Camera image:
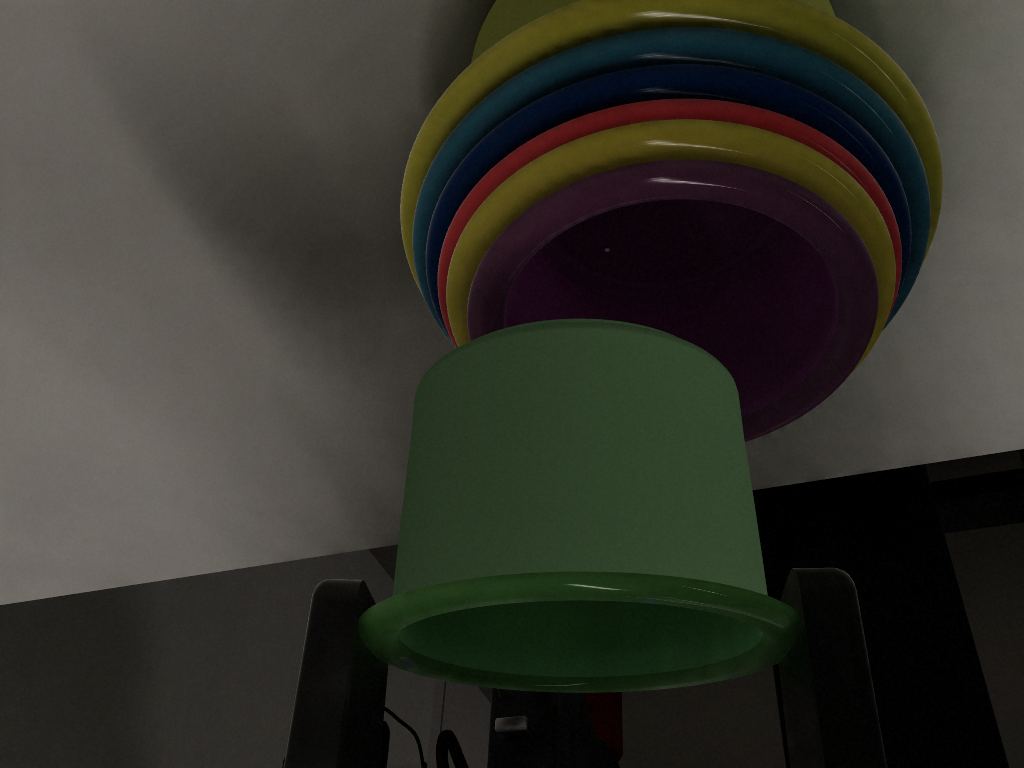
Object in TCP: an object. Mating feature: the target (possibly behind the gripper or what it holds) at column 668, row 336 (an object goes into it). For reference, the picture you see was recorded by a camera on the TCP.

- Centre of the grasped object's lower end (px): [574, 390]
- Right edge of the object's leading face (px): [728, 384]
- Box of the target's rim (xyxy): [500, 203, 843, 440]
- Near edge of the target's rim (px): [670, 201]
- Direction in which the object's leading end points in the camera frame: [0.02, -0.89, 0.46]
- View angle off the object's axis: 63 degrees
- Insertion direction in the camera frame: [0.05, -0.75, 0.66]
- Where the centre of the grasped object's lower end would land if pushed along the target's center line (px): [575, 339]
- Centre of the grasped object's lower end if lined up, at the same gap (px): [672, 387]
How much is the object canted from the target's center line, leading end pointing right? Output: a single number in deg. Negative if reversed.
0
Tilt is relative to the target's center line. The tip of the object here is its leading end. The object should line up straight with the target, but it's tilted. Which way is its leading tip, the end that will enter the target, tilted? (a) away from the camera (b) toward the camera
b
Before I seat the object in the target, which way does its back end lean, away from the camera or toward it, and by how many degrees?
Away from the camera, by 14 degrees.
